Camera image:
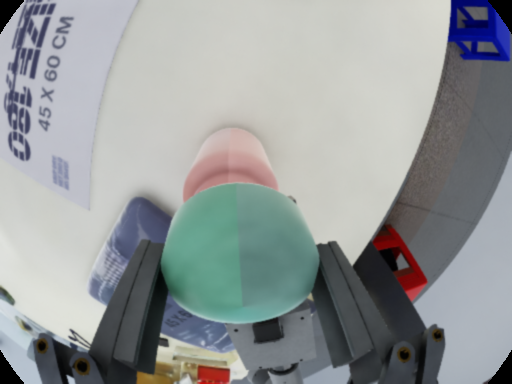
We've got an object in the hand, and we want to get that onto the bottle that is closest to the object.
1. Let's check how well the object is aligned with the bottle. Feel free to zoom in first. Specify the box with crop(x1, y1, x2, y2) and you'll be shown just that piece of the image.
crop(90, 94, 380, 384)
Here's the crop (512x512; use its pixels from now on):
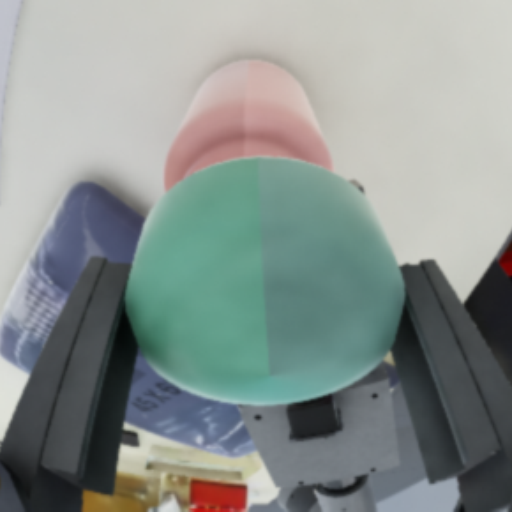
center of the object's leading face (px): [263, 257]
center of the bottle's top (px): [247, 217]
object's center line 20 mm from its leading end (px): [265, 307]
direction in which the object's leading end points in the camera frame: [-0.10, -0.49, 0.87]
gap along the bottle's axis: 32.8 mm
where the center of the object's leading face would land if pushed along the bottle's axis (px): [260, 199]
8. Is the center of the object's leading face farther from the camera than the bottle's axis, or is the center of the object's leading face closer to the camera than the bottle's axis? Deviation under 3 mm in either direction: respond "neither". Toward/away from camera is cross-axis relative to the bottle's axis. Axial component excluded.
closer
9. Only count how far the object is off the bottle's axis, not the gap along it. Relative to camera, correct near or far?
Far
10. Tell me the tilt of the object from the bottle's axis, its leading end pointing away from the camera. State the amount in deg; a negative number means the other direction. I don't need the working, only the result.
0
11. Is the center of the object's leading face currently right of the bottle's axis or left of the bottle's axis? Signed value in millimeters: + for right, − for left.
5.1
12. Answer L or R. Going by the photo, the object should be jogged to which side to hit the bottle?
L
